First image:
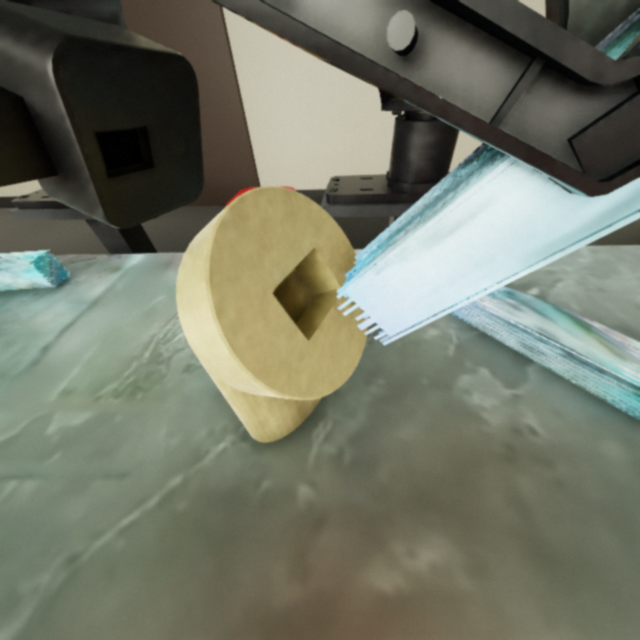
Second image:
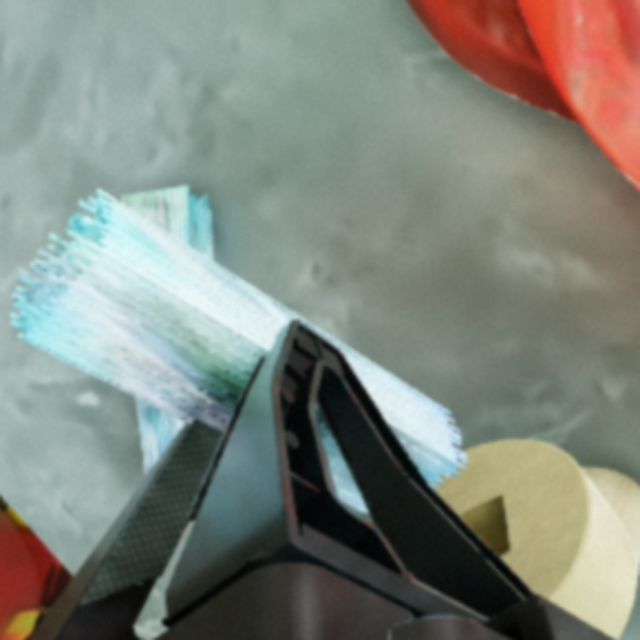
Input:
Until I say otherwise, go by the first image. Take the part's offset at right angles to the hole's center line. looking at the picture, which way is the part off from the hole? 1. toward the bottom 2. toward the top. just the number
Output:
1
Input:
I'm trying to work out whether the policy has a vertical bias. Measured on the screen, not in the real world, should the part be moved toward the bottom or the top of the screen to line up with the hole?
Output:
Top
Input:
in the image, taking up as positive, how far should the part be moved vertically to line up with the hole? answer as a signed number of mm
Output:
+5.6 mm
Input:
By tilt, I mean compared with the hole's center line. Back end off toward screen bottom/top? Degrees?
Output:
Toward screen top, 19°
